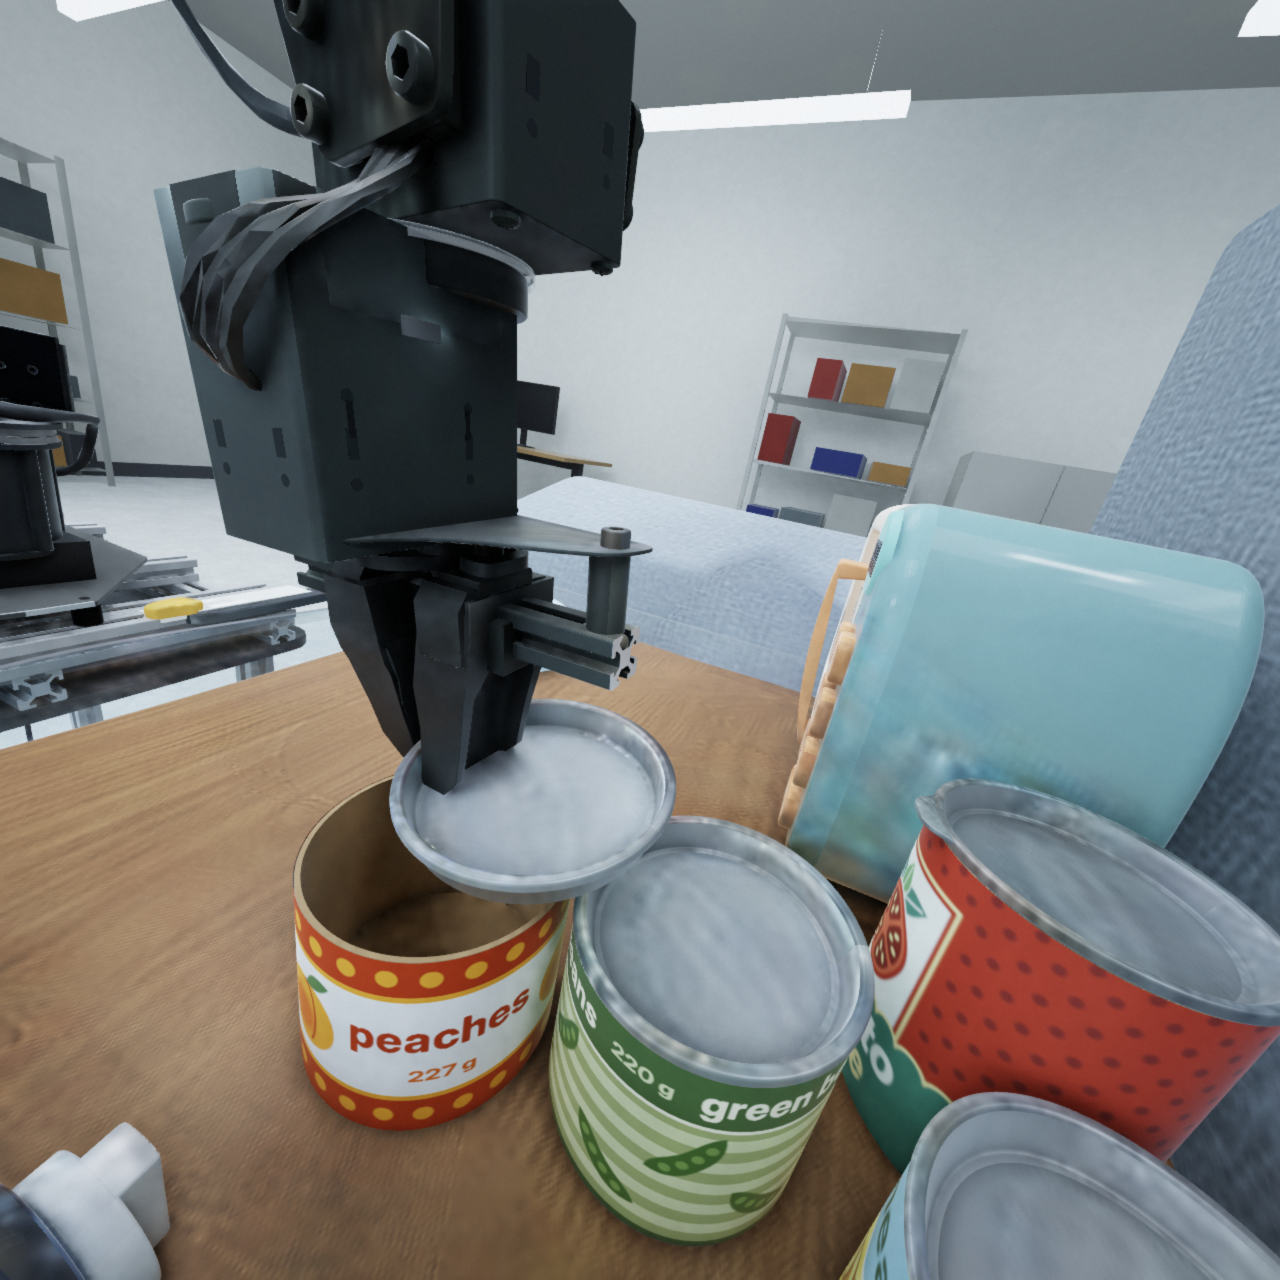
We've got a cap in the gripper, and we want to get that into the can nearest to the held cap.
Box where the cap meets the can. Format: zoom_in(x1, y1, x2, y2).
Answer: zoom_in(180, 550, 840, 1210)
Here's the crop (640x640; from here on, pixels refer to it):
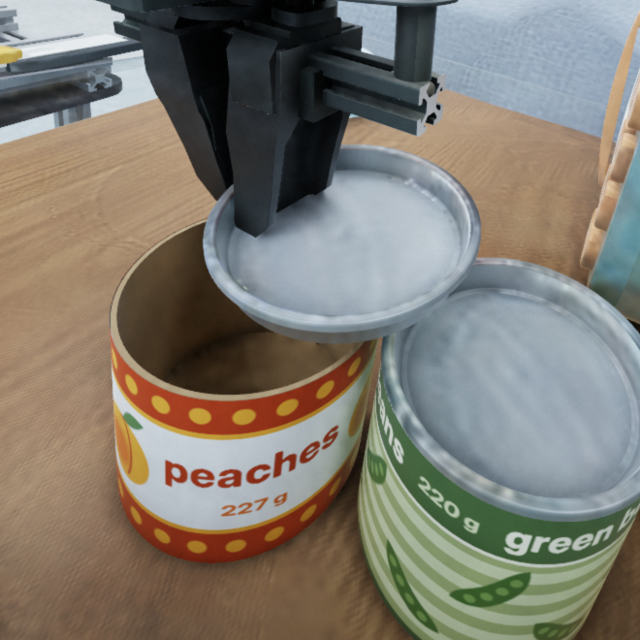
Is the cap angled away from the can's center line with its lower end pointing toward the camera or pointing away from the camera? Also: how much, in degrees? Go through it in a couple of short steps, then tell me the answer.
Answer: If it were straight, the cap would be seen about 52° from end-on
It's seen about 48° from end-on
Its top leans 52 - 48 = 4° toward the camera, so its lower end points away from the camera
So: Away, 4°
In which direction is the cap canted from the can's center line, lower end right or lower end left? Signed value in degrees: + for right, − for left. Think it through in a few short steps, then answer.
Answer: Lower end at (349, 241)
10 mm back along its center line: (349, 210)
If it were straight, that would be at (353, 208)
The difference has a component of 3.9 px left
At about 4.04 px/mm, that's 3.9 / 4.04 = 1.0 mm
Its top leans asin(1.0 / 10) = 6° that way, so its lower end points right
So: 6
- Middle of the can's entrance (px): (261, 283)
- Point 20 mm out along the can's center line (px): (265, 219)
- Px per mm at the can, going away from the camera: 2.8
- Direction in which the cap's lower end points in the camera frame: [-0.10, 0.91, 0.41]
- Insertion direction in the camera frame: [-0.18, 0.93, 0.34]
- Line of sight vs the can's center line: 48°
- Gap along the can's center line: 14.9 mm
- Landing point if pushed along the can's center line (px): (342, 287)
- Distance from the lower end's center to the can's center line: 21.0 mm
